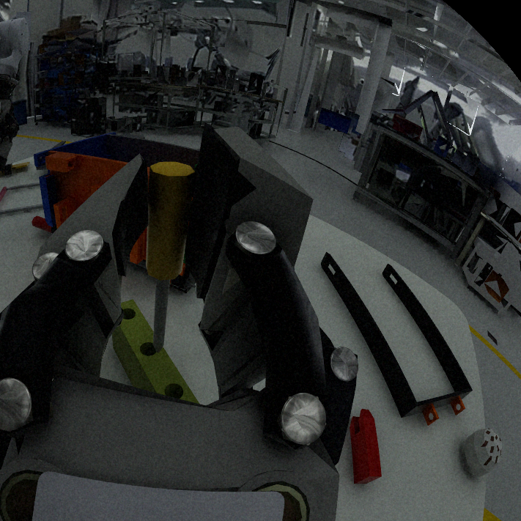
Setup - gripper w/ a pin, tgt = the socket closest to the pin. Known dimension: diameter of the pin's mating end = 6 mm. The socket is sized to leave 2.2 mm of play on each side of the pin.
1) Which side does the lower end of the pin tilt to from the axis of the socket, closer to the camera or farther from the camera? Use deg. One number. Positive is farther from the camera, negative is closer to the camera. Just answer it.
3
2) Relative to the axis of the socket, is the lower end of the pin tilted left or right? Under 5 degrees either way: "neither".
neither
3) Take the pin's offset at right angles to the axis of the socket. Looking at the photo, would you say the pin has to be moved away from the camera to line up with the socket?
Yes
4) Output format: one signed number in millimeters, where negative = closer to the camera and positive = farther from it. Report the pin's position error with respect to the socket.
-5.7
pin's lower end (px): (157, 351)
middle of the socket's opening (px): (148, 348)
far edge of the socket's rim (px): (148, 342)
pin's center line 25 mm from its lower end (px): (159, 323)
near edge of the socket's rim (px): (147, 355)
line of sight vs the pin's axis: 34 degrees
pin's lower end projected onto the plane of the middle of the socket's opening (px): (157, 357)
